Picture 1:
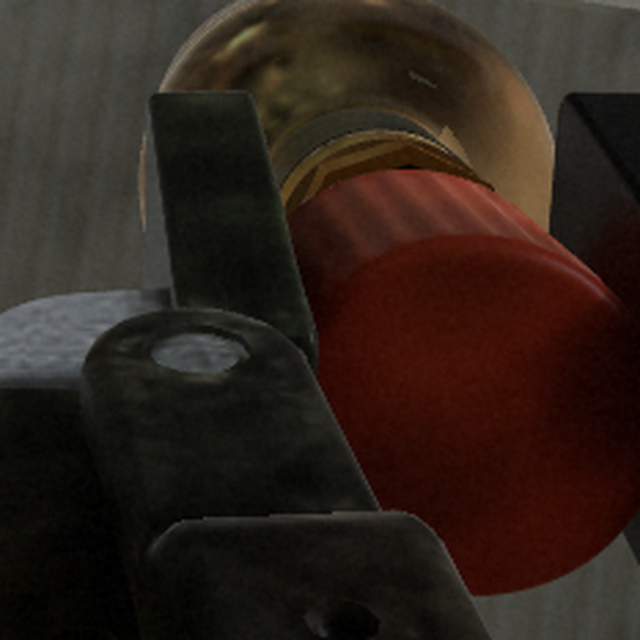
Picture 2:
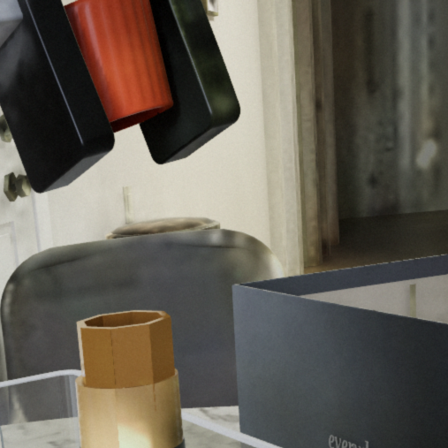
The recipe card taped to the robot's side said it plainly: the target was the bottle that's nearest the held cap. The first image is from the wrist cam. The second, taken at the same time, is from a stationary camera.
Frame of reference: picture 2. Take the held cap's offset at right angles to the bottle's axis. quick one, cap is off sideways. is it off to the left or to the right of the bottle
to the right

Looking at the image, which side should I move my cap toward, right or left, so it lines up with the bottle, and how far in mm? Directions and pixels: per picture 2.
Left, 1.4 mm

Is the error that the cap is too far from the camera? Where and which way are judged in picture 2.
Yes

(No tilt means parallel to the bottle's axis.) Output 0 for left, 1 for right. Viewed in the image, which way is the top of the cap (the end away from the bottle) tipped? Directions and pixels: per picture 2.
0

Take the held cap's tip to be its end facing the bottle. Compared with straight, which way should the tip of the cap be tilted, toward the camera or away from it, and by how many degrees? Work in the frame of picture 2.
Away from the camera, 6°

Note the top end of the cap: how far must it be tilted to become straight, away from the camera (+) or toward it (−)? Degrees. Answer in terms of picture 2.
-6°
